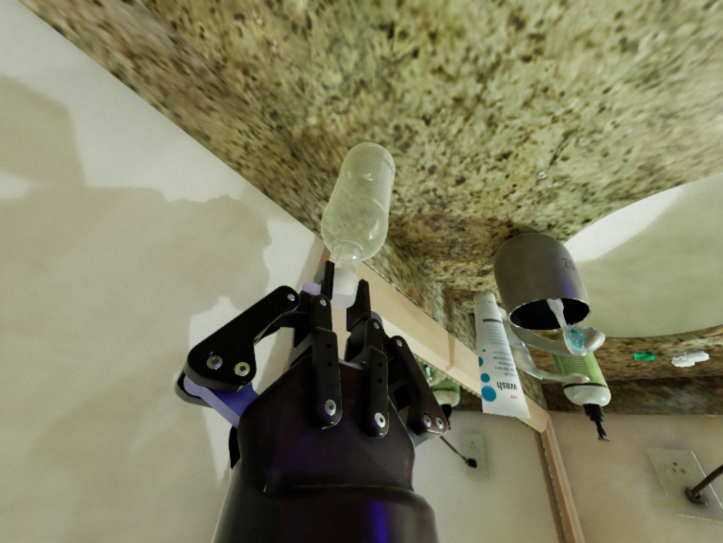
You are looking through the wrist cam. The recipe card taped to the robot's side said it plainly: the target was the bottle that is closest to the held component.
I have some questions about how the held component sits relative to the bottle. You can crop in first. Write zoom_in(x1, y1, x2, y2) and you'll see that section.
zoom_in(290, 230, 390, 330)
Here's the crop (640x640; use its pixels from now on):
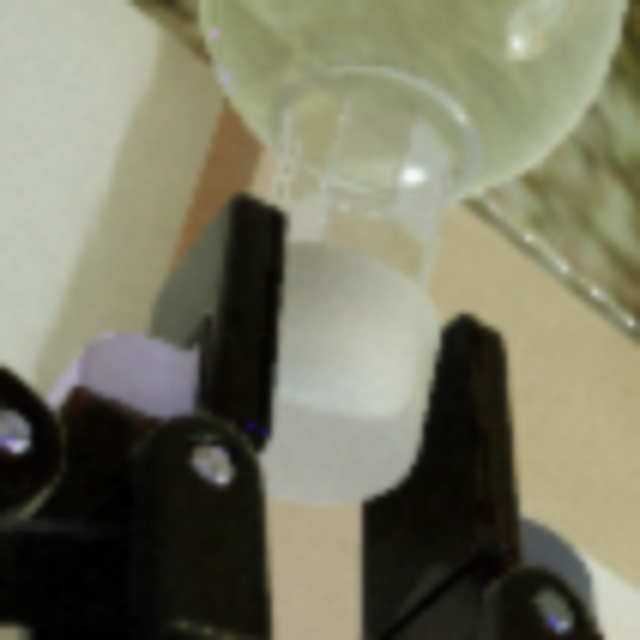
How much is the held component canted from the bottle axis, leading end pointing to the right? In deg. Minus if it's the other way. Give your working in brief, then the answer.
Leading end at (327, 315)
10 mm back along its center line: (311, 382)
If it were straight, that would be at (309, 383)
The difference has a component of 1.5 px to the right
At about 8.57 px/mm, that's 1.5 / 8.57 = 0.2 mm
Its back end leans asin(0.2 / 10) = 1° that way, so its leading end points to the left
Answer: -1
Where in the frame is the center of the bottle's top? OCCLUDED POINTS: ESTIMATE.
(347, 251)
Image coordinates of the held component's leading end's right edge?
(439, 341)
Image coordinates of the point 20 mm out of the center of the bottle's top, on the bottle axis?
(313, 386)
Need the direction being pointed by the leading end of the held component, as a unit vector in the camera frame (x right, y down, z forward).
[0.13, -0.77, 0.62]
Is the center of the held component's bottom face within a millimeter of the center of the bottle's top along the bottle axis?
no
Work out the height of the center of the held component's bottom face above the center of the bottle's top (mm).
7.6
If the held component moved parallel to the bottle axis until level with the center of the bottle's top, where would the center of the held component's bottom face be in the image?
(339, 266)
